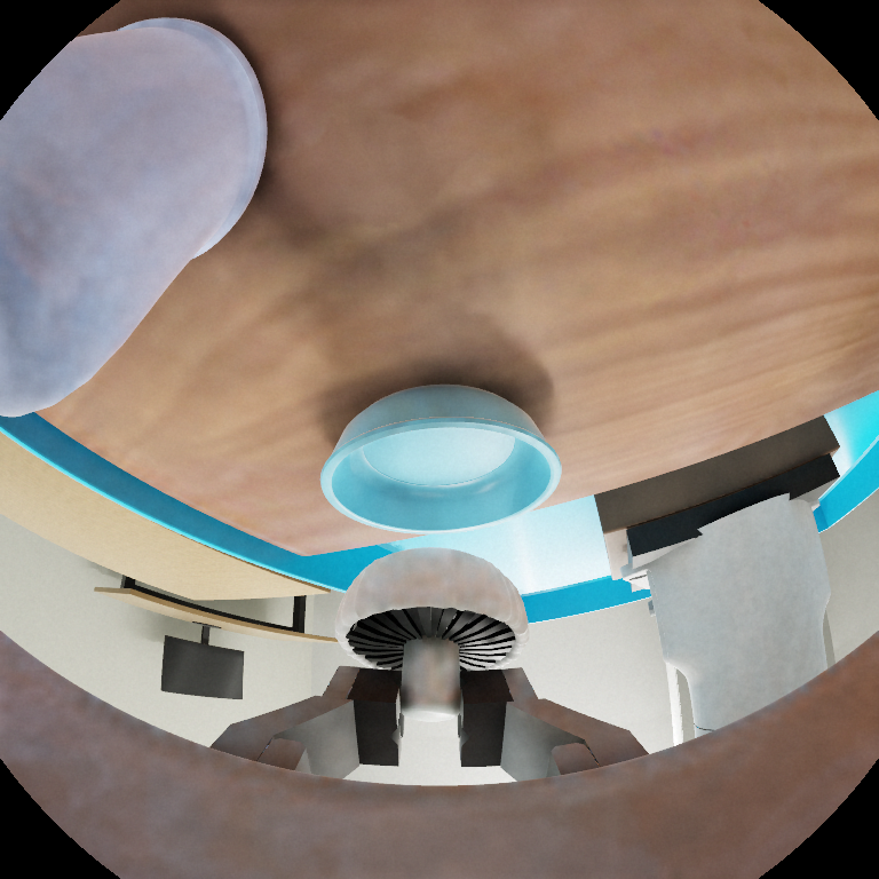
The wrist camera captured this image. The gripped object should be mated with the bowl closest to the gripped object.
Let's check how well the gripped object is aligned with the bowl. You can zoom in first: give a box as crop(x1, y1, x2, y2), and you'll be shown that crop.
crop(170, 260, 660, 750)
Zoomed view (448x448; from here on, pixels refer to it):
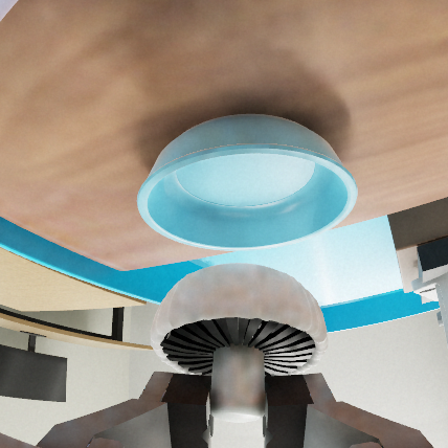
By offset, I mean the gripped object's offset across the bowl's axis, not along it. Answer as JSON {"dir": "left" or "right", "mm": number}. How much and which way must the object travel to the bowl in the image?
{"dir": "right", "mm": 3.7}
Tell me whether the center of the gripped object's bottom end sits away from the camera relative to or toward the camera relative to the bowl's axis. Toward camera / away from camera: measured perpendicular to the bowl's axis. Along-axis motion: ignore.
toward
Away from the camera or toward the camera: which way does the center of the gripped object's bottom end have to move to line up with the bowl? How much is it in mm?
away, 3.6 mm
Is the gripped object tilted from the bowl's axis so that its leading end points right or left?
right
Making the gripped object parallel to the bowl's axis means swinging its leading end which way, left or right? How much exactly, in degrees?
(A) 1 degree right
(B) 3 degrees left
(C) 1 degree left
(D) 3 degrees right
B
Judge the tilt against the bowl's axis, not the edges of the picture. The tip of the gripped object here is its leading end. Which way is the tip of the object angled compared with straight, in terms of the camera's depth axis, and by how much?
Away from the camera, 22°
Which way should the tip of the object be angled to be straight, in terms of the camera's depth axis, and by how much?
Toward the camera, 22°
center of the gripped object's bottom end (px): (240, 298)
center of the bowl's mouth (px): (248, 214)
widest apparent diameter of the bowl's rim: 202 px
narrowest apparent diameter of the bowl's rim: 93 px
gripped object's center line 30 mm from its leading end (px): (237, 396)
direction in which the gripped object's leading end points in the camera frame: [0.01, -0.55, 0.83]
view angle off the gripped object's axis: 56 degrees
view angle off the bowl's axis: 64 degrees
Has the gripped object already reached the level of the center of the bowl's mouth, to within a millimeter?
no
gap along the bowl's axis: 28.8 mm
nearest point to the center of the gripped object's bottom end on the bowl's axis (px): (253, 300)
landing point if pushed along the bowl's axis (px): (236, 209)
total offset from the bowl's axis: 5.2 mm
